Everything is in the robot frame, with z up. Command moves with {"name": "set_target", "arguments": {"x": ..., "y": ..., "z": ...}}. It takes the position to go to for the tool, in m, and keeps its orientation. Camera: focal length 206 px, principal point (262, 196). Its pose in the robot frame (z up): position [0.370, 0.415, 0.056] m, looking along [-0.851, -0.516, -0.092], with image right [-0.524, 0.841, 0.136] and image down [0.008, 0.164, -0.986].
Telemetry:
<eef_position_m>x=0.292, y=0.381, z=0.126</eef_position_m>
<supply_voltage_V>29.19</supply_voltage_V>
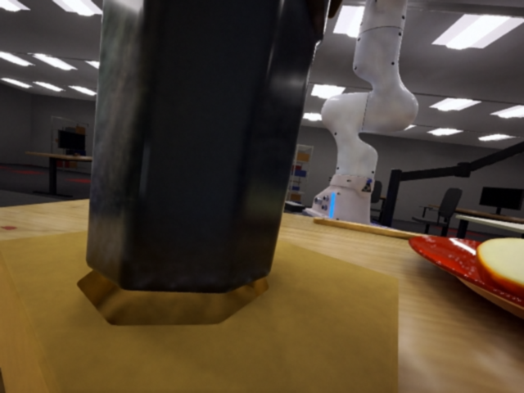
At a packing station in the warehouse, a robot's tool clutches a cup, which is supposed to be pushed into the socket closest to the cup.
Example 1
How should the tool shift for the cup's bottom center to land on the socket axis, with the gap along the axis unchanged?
{"name": "set_target", "arguments": {"x": 0.290, "y": 0.378, "z": 0.126}}
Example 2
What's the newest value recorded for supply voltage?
29.19 V
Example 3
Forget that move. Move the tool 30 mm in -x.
{"name": "set_target", "arguments": {"x": 0.262, "y": 0.381, "z": 0.126}}
